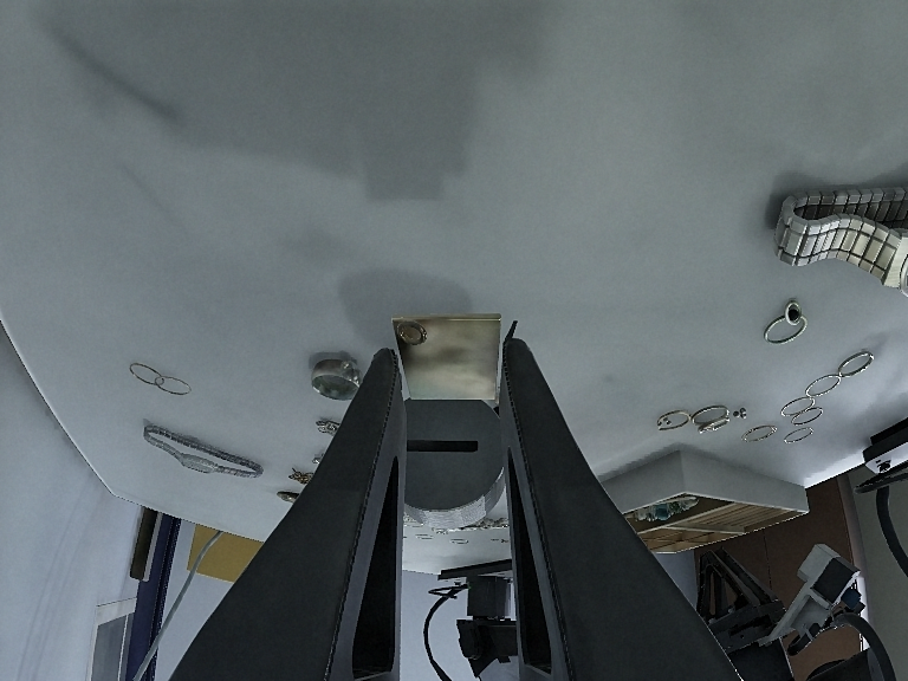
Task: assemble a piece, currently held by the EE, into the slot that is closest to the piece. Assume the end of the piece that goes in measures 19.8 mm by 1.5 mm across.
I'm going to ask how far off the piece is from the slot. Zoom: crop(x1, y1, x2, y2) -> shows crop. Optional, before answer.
crop(360, 260, 590, 490)
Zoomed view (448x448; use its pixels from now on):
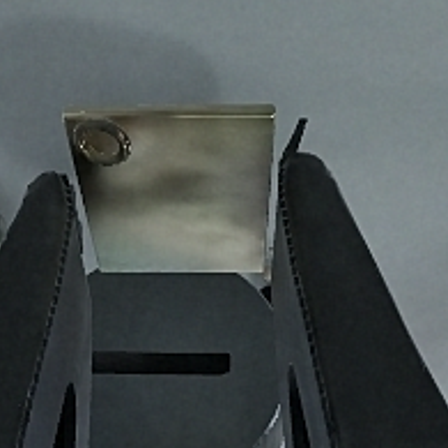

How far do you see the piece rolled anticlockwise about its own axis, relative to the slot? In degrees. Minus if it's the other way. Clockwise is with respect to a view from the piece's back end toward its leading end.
0.7

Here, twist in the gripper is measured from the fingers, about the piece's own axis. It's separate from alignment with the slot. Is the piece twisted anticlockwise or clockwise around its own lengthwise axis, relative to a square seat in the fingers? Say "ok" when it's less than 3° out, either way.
ok

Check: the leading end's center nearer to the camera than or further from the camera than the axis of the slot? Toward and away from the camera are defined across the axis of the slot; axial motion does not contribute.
nearer

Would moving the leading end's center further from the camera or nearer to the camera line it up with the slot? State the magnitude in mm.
3.4 mm further
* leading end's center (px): (181, 269)
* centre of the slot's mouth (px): (157, 363)
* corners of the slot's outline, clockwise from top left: (86, 351), (230, 352), (230, 375), (83, 373)
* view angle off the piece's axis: 28.5°
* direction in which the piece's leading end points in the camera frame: [0.09, 0.57, 0.81]
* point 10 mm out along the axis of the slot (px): (149, 335)
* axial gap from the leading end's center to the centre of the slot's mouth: 32.5 mm
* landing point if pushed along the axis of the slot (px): (200, 375)
